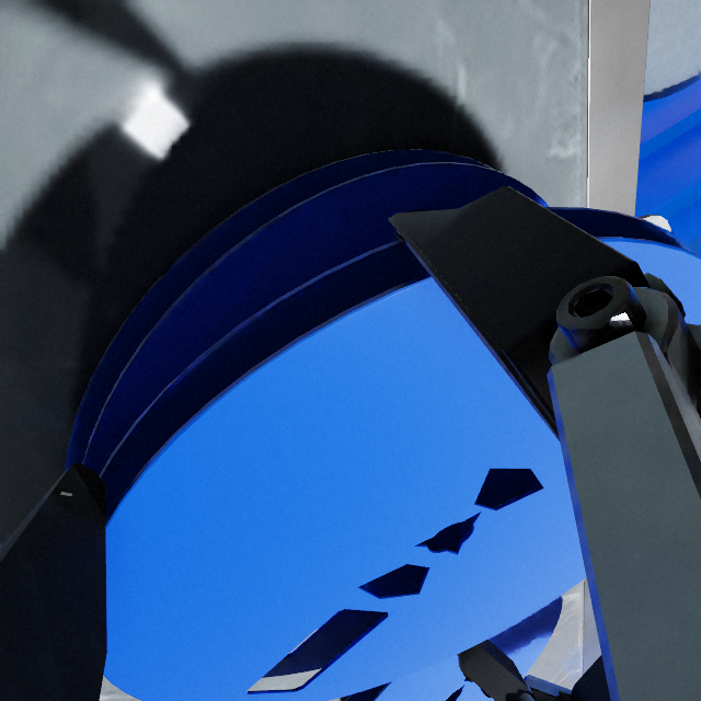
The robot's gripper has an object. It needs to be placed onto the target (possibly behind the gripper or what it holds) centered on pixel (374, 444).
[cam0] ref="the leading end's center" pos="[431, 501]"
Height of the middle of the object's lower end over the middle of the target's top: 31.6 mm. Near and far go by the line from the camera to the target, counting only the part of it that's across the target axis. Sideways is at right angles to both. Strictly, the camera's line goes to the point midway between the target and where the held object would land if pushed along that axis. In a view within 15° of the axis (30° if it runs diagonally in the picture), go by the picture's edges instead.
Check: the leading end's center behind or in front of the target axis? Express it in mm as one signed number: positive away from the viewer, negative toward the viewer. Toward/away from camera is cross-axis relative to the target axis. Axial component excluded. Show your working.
Leading end at [431, 501], target at [374, 444]
Gap along the axis ≈ 31.6 mm
Pushed straight on, it lands at [365, 432]
Its miss has a component of 15.8 px toward the viewer
Scale that way ≈ 1.87 px/mm
Offset = 15.8 / 1.87 = 8.4 mm
So: -8.4
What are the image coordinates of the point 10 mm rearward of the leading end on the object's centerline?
[448, 532]
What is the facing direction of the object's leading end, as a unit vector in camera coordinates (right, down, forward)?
[-0.36, -0.64, 0.68]
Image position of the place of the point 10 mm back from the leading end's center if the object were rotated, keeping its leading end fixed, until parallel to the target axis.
[455, 526]
